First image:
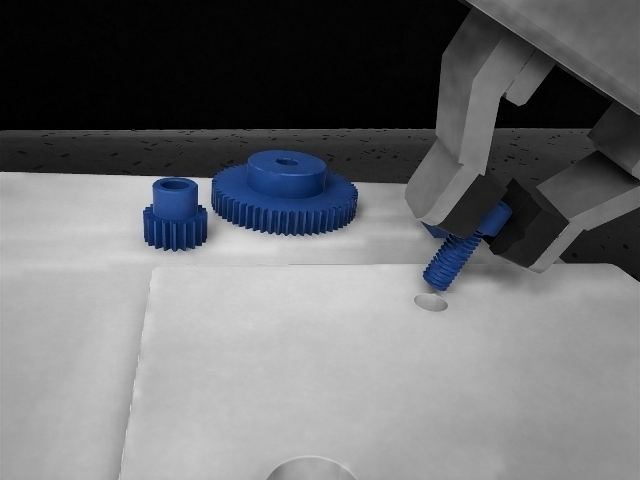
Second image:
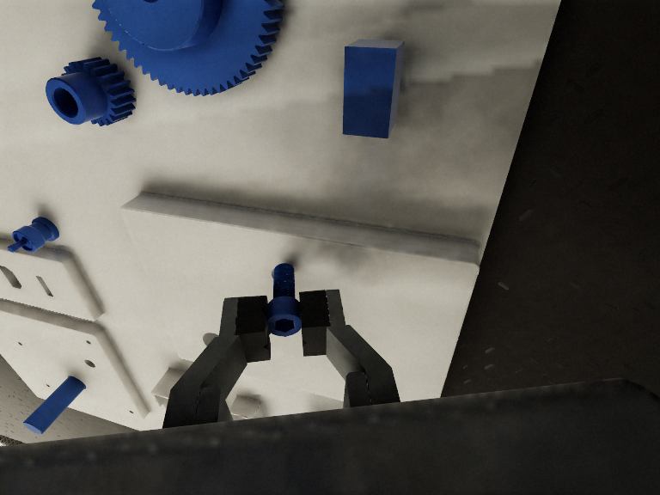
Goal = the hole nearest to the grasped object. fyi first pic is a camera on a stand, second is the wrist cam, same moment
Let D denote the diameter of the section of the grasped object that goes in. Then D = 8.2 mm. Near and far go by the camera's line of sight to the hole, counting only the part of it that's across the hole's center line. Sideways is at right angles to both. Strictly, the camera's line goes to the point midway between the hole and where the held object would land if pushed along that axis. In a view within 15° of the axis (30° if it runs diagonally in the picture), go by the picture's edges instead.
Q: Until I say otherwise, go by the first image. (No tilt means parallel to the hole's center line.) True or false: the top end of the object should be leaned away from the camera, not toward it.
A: False
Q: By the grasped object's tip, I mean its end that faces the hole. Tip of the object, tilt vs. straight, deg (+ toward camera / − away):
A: 7°
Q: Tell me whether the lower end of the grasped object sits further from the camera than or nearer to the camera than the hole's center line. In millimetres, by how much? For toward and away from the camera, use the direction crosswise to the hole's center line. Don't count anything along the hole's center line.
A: 7.0 mm further
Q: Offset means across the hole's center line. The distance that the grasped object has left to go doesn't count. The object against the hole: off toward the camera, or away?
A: away
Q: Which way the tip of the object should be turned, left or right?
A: It should be turned to the right.
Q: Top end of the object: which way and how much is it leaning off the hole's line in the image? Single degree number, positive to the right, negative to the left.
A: 21°
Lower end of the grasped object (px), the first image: (434, 281)
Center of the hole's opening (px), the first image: (431, 301)
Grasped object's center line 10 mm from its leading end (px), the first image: (453, 253)
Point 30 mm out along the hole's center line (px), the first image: (452, 200)
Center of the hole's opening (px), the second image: (281, 276)
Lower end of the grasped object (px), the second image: (284, 269)
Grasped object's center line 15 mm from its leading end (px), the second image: (284, 296)
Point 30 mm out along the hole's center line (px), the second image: (249, 328)
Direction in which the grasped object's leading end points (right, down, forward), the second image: [-0.10, -0.63, 0.77]
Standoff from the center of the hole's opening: 2.6 mm
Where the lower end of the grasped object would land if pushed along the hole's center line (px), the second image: (286, 265)
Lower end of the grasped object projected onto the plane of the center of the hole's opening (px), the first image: (432, 289)
